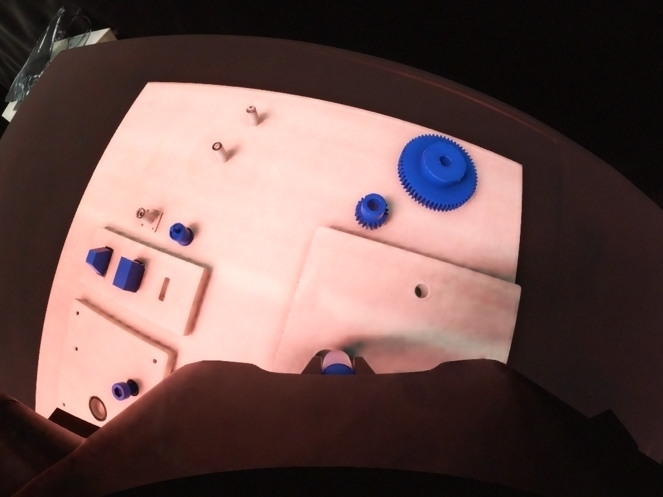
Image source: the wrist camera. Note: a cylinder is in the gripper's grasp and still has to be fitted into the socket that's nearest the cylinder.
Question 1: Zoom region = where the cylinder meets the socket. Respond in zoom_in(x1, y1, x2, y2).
zoom_in(290, 300, 390, 400)
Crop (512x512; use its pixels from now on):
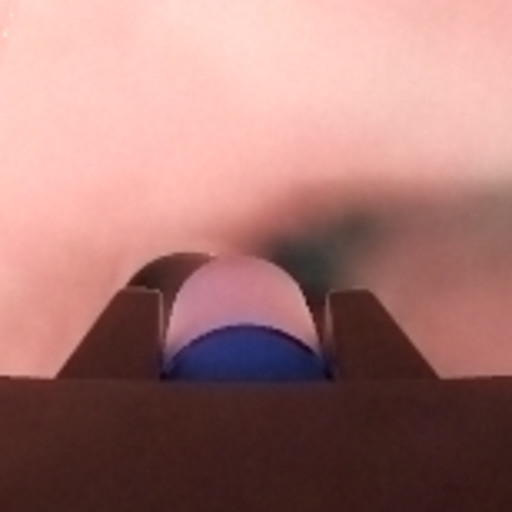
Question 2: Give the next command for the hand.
Move the cylinder 5.8 mm left and 0.5 mm toward the bottom of the picture. Then push it straight in.
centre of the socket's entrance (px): [189, 324]
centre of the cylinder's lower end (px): [239, 321]
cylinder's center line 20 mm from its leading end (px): [241, 352]
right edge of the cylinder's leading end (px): [308, 320]
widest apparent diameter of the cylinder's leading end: 137 px
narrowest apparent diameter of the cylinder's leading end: 130 px
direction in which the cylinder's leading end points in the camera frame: [0.01, 0.22, 0.97]
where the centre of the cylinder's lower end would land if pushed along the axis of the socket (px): [239, 319]
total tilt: 1°
